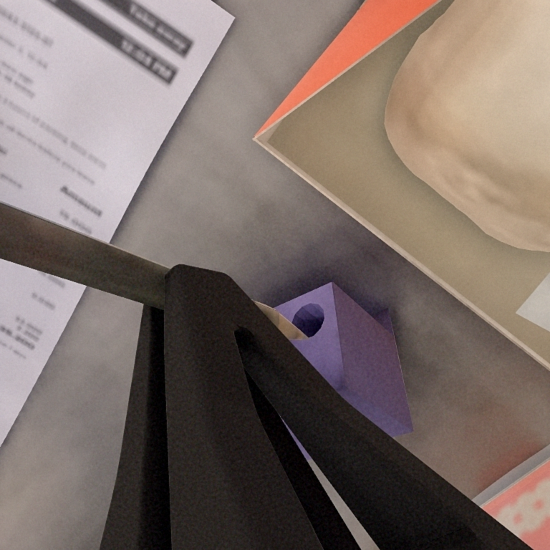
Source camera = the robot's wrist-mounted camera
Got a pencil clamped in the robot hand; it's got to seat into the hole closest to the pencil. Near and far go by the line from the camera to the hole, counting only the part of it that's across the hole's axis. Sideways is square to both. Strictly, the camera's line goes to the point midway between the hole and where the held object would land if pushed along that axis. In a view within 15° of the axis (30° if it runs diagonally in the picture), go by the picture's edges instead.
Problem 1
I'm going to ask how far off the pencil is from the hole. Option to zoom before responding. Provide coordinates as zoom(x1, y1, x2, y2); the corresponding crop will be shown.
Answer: zoom(250, 280, 420, 450)
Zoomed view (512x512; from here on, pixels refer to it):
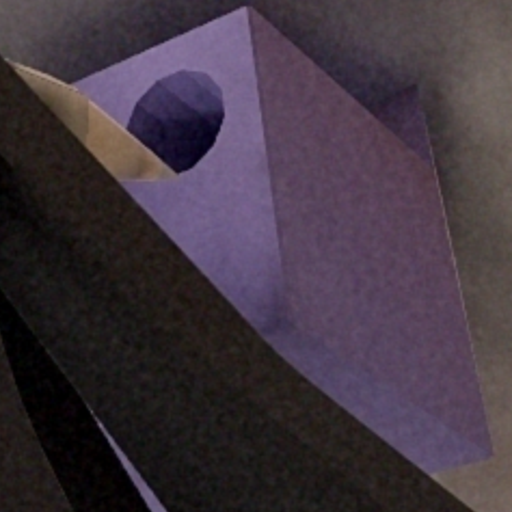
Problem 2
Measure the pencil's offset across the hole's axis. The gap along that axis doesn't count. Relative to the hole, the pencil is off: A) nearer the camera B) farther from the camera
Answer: A
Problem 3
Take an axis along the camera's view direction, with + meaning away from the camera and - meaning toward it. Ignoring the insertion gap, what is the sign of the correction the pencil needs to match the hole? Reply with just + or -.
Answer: +
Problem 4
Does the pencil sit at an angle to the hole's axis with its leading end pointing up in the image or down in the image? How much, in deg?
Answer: 10.1° up
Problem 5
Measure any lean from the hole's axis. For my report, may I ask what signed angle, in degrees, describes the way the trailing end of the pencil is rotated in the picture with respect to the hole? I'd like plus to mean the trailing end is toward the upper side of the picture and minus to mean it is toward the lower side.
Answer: -10.1°
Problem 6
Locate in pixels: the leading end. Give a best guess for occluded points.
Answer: [183, 179]
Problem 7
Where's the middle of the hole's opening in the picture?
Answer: [173, 123]
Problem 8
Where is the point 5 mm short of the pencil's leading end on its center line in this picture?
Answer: [144, 165]
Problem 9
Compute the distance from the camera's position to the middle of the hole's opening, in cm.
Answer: 13.7 cm
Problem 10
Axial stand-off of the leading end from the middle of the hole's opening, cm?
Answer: 0.6 cm
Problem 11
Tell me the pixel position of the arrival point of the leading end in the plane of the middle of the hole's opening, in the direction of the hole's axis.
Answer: [222, 207]
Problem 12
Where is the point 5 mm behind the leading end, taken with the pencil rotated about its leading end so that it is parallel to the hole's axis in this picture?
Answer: [148, 154]
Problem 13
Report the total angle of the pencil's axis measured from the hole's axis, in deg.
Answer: 10.7
